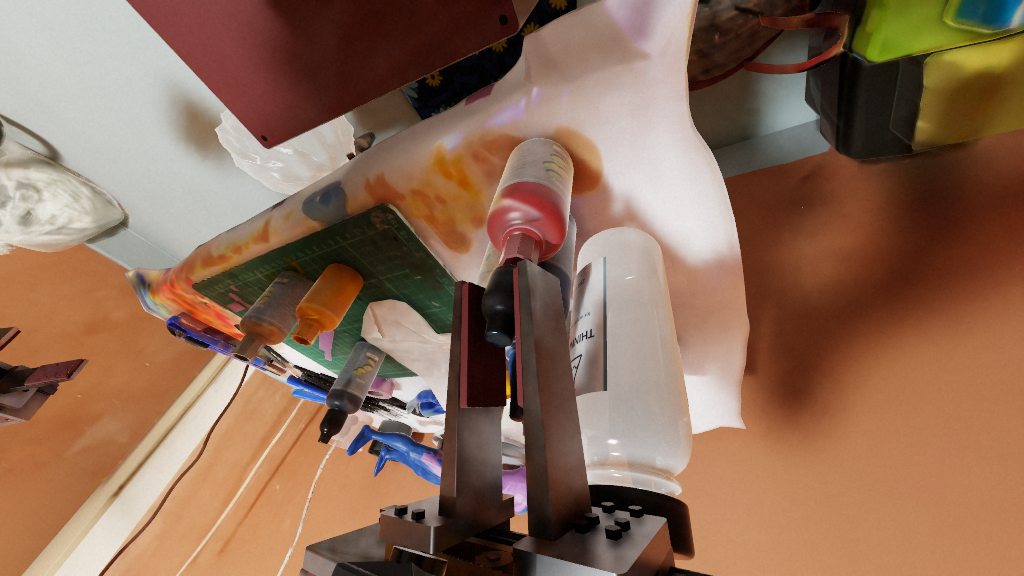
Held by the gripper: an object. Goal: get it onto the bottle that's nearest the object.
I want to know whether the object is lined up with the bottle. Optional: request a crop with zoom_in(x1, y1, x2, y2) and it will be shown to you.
zoom_in(430, 200, 580, 350)
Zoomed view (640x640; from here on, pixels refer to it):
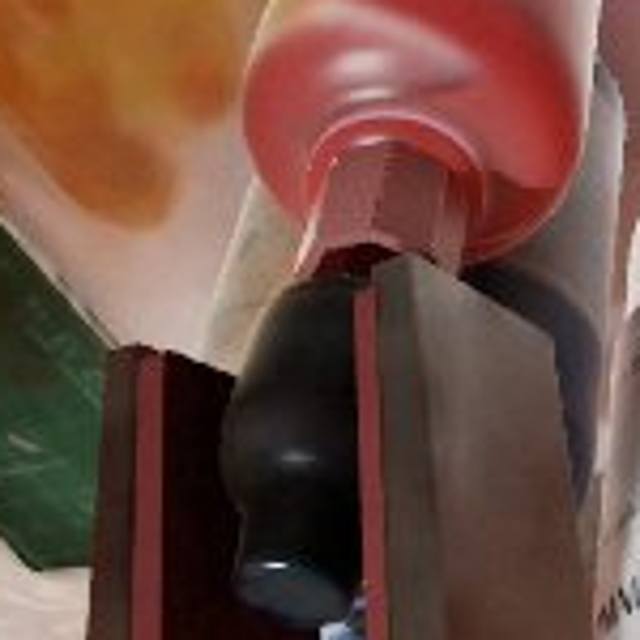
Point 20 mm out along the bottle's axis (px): (331, 462)
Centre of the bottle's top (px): (372, 288)
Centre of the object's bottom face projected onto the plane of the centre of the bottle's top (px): (371, 302)

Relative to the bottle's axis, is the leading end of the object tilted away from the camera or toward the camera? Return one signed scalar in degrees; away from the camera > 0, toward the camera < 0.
-1.6
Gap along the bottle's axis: 5.5 mm
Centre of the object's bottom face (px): (361, 347)
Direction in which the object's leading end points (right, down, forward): [0.20, -0.76, 0.61]

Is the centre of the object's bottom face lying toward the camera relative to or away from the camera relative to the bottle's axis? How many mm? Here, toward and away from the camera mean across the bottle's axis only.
1.9 mm away
